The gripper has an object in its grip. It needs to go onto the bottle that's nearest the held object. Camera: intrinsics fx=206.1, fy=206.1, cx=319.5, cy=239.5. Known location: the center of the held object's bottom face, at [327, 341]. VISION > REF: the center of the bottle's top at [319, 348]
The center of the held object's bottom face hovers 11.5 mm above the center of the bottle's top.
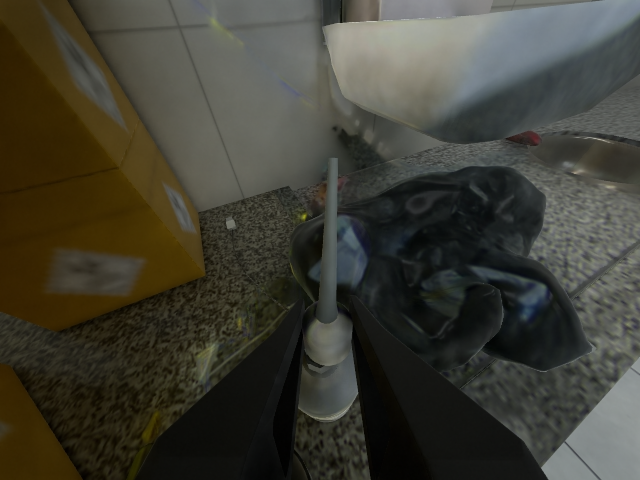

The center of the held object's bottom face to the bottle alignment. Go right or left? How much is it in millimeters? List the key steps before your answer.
Leading end at [327, 341], bottle at [319, 348]
Gap along the axis ≈ 11.5 mm
Pushed straight on, it lands at [328, 347]
Its miss has a component of 8.8 px right
Scale that way ≈ 1.74 px/mm
Offset = 8.8 / 1.74 = 5.1 mm
So: 5.1 mm left

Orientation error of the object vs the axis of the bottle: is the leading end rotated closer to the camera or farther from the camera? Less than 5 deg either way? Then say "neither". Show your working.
If it were straight, the object would be seen about 17° from end-on
It's seen about 30° from end-on
Its top leans 30 - 17 = 13° farther from the camera, so its leading end points closer to the camera
So: Closer

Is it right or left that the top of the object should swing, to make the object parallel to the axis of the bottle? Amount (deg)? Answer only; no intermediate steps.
2 deg left
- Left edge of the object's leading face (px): [304, 343]
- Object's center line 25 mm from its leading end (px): [326, 311]
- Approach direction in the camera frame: [0.05, 0.68, 0.73]
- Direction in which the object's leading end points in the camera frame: [0.04, 0.83, 0.55]
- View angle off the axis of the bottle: 16 deg
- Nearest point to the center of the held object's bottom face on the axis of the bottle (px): [318, 341]
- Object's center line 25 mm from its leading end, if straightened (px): [326, 322]
